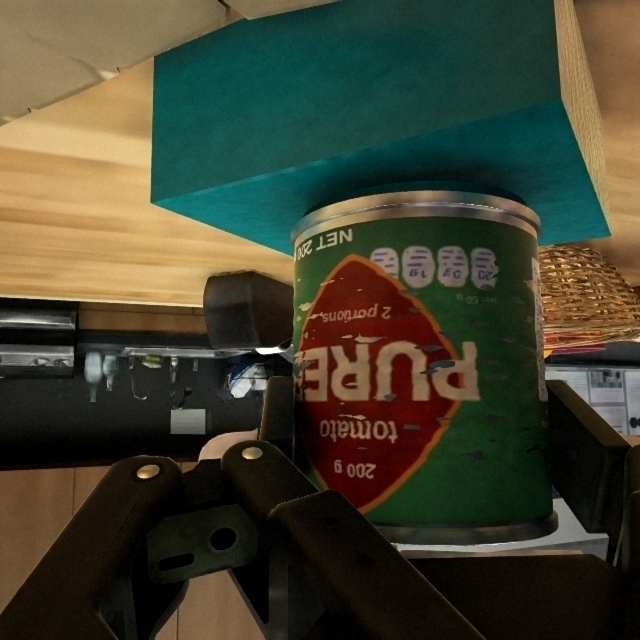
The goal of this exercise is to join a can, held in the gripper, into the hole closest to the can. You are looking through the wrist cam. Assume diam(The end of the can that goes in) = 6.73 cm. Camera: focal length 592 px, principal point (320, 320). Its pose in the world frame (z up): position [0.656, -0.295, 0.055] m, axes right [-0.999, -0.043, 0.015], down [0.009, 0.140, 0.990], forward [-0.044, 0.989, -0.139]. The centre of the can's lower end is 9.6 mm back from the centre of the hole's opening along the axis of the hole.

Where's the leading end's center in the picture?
(411, 235)

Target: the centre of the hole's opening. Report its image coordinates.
(411, 221)

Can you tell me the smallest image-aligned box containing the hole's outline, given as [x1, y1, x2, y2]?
[301, 180, 527, 249]

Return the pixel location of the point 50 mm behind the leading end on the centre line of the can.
(415, 417)

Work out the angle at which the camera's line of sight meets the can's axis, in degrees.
73 deg

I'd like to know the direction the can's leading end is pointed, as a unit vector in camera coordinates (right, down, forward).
[0.01, -0.99, 0.16]

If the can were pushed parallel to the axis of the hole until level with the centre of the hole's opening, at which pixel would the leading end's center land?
(410, 201)

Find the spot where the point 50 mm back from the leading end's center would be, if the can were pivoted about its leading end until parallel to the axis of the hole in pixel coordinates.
(418, 417)

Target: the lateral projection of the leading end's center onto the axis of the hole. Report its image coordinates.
(412, 251)

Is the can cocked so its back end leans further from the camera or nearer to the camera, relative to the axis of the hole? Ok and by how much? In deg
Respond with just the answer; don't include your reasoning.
Nearer, 1 deg

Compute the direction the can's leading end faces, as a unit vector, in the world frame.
[-0.02, 0.02, -1.00]

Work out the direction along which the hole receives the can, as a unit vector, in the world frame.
[0.00, 0.00, -1.00]

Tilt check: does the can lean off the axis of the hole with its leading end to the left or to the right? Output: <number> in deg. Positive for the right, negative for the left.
1

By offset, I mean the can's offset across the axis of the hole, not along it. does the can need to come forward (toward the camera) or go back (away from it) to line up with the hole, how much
back, 19 mm

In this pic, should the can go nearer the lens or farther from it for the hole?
Farther

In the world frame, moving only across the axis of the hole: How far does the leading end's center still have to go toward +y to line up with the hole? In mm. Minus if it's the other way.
18

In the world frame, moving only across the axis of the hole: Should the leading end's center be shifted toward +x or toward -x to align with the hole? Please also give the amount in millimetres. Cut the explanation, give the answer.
-x, 4 mm
